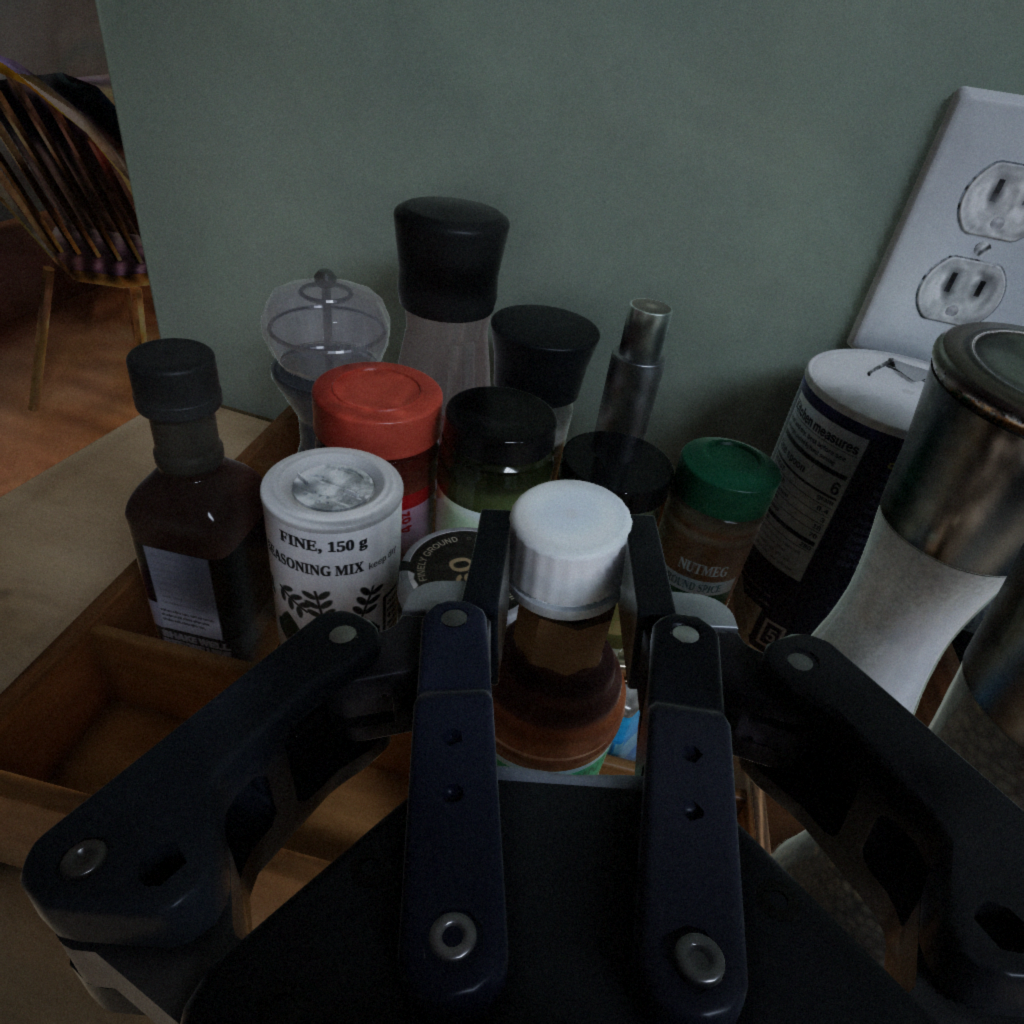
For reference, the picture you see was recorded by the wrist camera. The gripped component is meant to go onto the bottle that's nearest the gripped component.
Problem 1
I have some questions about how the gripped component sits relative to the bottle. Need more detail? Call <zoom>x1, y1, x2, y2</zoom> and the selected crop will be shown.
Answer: <zoom>440, 480, 670, 710</zoom>
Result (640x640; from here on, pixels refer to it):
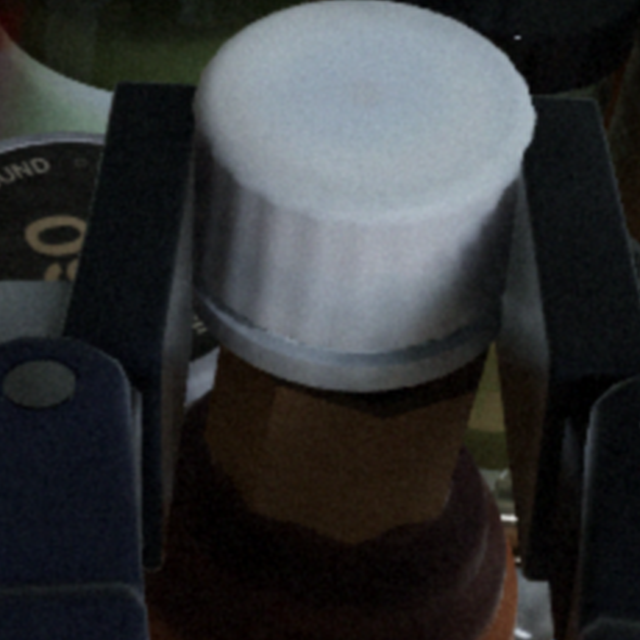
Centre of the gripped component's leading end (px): x=349, y=262
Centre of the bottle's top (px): x=362, y=314
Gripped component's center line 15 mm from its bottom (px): x=360, y=134
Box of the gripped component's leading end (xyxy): [178, 147, 521, 394]
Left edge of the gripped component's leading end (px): x=181, y=234
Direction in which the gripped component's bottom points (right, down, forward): [-0.01, 0.76, 0.65]
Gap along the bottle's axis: 5.8 mm
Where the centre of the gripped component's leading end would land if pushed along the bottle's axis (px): x=338, y=309
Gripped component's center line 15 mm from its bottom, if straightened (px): x=379, y=129
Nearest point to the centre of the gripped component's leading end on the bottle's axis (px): x=373, y=266

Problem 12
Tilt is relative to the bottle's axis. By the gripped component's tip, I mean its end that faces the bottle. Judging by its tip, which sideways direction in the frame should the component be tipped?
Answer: Left

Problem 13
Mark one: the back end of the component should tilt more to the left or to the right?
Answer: right

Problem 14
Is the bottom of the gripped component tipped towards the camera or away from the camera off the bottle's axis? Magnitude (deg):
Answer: Away, 4°

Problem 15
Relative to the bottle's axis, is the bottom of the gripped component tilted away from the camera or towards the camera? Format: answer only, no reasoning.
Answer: Away
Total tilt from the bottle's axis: 7°
